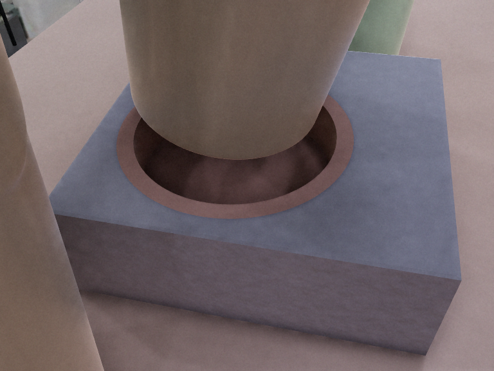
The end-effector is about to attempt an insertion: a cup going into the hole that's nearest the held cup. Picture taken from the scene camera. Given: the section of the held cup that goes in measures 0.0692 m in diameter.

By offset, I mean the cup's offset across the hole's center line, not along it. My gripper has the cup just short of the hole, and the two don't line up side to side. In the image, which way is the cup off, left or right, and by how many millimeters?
Left, 2 mm
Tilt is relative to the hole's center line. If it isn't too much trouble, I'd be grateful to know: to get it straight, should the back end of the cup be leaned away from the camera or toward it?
Away
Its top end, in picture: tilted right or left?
right
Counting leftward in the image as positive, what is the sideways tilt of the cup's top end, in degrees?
-9.7°
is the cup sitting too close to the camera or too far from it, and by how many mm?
too far from the camera, 12 mm
